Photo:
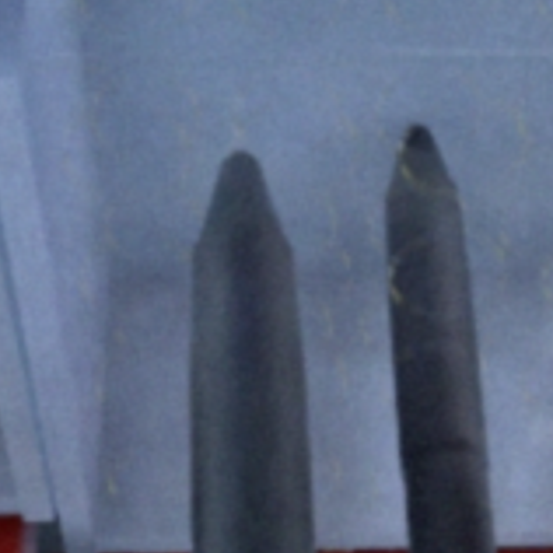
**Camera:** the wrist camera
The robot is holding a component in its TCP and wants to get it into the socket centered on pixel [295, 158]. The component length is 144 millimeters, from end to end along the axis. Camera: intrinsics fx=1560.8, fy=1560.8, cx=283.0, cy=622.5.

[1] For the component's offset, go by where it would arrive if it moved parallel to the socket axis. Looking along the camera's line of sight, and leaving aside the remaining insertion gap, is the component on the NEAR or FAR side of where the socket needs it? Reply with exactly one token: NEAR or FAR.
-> NEAR
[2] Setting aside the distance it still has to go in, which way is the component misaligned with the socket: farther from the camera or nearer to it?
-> Nearer
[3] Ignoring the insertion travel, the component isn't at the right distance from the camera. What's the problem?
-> It's too close to the camera.
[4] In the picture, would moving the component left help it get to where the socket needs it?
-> No
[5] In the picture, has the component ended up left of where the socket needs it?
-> Yes
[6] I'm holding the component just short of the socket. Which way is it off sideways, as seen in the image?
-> Left.
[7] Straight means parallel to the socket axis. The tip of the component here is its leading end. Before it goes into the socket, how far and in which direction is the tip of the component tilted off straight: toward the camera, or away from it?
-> 5° toward the camera
